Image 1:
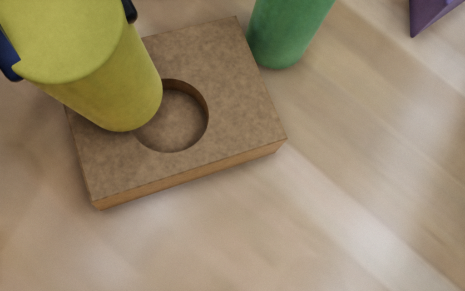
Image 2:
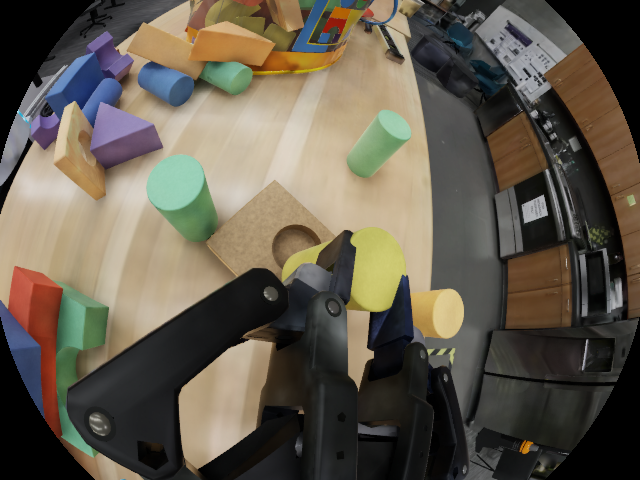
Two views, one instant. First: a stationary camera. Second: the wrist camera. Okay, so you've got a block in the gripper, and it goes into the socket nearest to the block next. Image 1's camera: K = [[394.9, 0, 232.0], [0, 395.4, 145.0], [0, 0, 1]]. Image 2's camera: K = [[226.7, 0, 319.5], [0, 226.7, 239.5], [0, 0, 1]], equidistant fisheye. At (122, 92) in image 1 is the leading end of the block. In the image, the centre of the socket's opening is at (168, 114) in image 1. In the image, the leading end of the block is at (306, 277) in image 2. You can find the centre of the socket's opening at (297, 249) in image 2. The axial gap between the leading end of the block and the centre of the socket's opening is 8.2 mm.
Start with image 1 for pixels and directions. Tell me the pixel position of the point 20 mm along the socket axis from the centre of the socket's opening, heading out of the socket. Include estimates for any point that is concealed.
(168, 98)
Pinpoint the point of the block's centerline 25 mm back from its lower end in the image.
(106, 75)
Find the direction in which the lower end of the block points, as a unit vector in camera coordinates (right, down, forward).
[-0.01, 0.15, 0.99]
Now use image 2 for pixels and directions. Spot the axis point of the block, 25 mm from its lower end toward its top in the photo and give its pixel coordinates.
(324, 276)
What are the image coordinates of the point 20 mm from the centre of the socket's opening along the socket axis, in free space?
(304, 242)
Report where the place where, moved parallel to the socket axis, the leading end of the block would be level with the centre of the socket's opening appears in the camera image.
(303, 278)
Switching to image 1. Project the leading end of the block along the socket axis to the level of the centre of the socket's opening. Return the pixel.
(124, 99)
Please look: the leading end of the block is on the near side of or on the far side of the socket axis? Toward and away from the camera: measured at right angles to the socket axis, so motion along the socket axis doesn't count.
far side
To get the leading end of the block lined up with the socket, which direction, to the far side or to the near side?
near side
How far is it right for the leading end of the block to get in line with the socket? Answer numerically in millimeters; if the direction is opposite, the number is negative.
20
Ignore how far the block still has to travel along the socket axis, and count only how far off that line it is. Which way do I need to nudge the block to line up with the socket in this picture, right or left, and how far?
Right, 20 mm
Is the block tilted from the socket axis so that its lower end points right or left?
right
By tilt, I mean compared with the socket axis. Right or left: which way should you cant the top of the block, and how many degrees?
Right, 9.4 degrees
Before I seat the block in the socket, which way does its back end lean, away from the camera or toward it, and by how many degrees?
Toward the camera, by 7.0 degrees.
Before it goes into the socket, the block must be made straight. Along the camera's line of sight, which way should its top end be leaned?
Away from the camera
